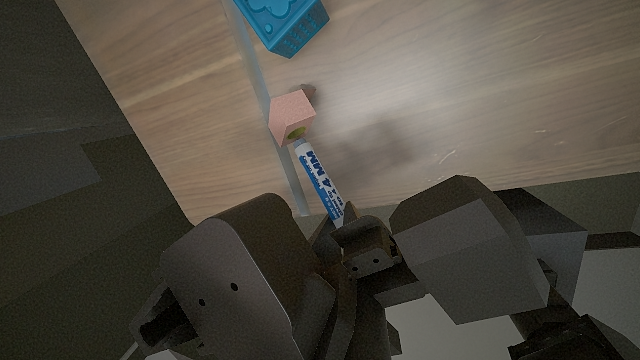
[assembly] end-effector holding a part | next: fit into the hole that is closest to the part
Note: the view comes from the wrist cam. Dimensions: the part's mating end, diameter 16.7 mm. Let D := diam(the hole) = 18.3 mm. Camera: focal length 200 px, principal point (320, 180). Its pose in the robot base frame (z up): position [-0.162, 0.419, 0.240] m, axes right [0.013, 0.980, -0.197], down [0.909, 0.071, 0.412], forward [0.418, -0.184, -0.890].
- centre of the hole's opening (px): (296, 133)
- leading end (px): (297, 138)
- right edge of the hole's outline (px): (304, 128)
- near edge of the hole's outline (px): (294, 130)
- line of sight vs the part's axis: 68°
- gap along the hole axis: 1.5 mm
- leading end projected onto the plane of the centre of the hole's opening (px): (296, 137)

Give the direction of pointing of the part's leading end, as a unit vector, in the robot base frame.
[-0.73, -0.56, -0.39]

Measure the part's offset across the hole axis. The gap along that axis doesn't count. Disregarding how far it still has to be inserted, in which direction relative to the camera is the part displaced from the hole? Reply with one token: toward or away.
away

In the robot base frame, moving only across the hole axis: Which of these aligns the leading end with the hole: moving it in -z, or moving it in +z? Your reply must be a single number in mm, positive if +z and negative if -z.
9.4

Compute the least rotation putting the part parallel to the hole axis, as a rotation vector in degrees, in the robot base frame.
[-2, 4, -1]

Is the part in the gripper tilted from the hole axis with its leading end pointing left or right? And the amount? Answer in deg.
1° right

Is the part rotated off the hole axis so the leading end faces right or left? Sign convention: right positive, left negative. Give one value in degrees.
1

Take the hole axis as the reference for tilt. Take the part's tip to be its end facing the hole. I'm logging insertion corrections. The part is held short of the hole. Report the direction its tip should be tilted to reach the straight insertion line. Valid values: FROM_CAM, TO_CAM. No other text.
TO_CAM

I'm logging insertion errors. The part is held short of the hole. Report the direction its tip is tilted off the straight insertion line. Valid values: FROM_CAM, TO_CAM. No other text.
FROM_CAM
